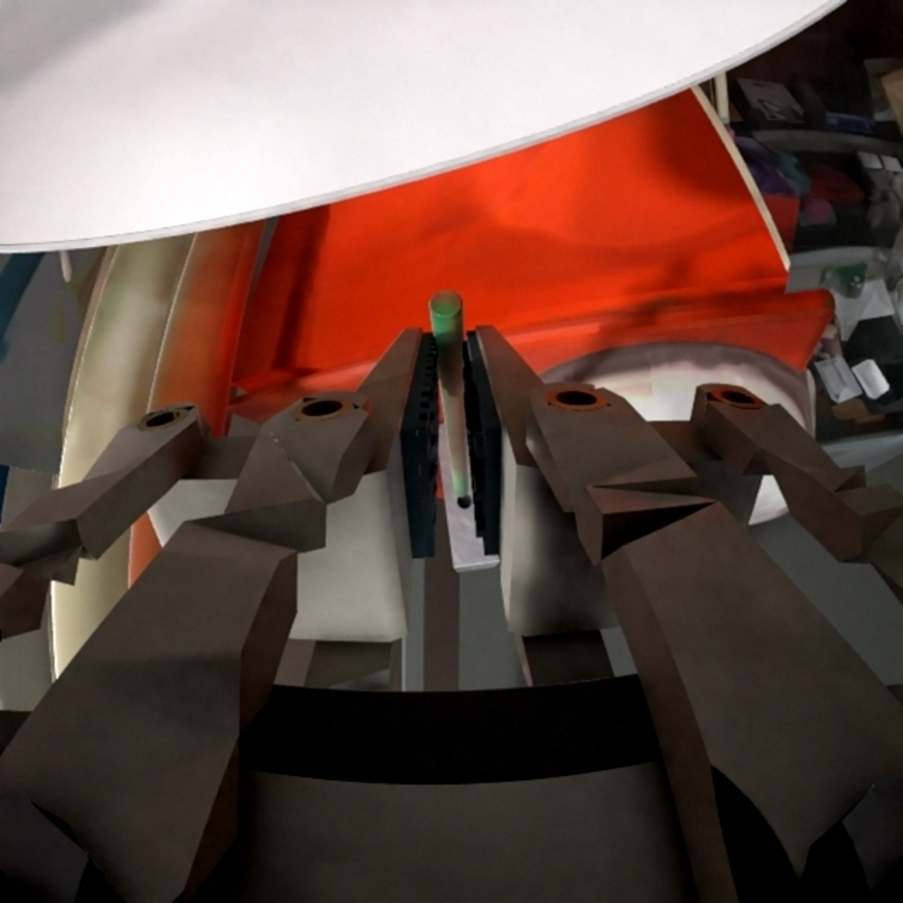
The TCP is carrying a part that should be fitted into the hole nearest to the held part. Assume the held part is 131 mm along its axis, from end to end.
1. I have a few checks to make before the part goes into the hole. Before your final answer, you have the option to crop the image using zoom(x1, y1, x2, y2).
zoom(370, 430, 520, 580)
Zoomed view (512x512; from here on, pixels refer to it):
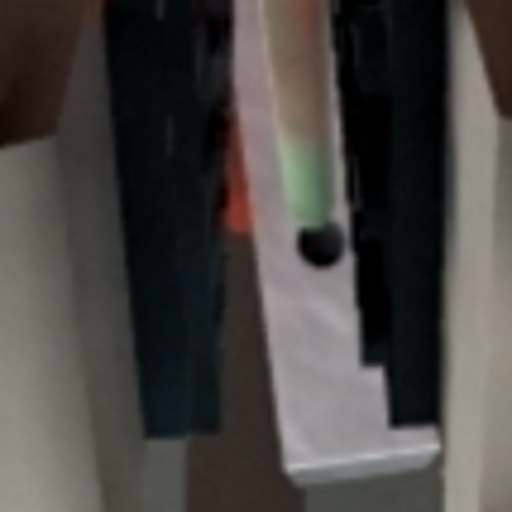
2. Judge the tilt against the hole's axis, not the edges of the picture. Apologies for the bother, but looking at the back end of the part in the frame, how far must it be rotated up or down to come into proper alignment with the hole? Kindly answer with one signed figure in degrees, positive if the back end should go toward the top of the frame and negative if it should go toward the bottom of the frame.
-3.6°
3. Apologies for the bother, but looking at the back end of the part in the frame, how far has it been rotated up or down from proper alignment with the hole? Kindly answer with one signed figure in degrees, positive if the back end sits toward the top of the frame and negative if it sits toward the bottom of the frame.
+3.6°
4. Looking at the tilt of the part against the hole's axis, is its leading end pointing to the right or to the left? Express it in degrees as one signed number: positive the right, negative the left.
-0.1
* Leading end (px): (310, 203)
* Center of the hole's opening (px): (321, 243)
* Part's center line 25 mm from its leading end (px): (305, 144)
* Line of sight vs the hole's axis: 11.1°
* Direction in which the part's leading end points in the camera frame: [0.04, 0.35, 0.93]
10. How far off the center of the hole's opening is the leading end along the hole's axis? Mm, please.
Can't tell exactly from nearly end-on: about 19 to 44 mm. A look from the side would settle it.
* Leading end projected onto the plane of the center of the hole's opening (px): (315, 240)
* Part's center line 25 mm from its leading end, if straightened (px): (305, 157)
